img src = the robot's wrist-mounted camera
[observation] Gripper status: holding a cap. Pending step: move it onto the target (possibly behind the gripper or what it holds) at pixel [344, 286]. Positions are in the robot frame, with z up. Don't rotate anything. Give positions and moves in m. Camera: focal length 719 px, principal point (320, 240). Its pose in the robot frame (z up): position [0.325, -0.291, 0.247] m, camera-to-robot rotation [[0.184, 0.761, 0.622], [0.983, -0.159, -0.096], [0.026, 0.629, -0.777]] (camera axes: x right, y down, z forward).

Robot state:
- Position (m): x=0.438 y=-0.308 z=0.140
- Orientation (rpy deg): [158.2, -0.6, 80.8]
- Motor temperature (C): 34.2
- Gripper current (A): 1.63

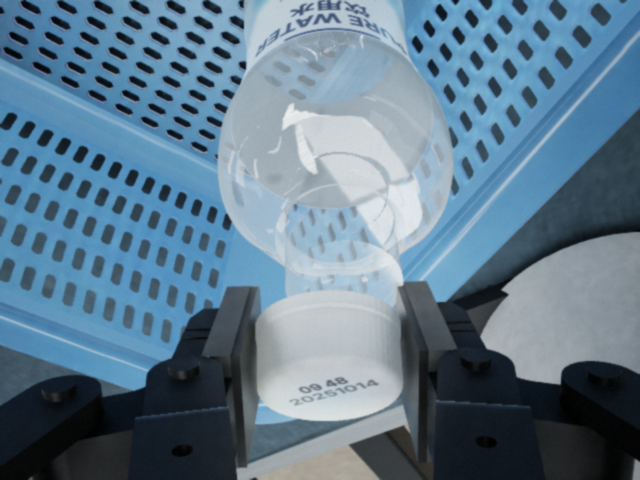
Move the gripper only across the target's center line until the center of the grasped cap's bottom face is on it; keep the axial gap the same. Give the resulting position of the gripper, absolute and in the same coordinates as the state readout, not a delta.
x=0.432 y=-0.303 z=0.140

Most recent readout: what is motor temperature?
34.2 C
